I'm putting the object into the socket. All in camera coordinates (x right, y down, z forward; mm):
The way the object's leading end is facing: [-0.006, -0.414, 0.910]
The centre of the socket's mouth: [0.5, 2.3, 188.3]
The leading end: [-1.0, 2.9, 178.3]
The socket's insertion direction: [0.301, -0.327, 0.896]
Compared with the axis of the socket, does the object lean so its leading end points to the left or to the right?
left
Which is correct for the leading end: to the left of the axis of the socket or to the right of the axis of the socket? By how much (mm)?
right, 1.5 mm
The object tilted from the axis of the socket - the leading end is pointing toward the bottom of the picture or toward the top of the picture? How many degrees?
up, 4°
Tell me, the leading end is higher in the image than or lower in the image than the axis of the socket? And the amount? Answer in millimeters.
higher, 2.9 mm
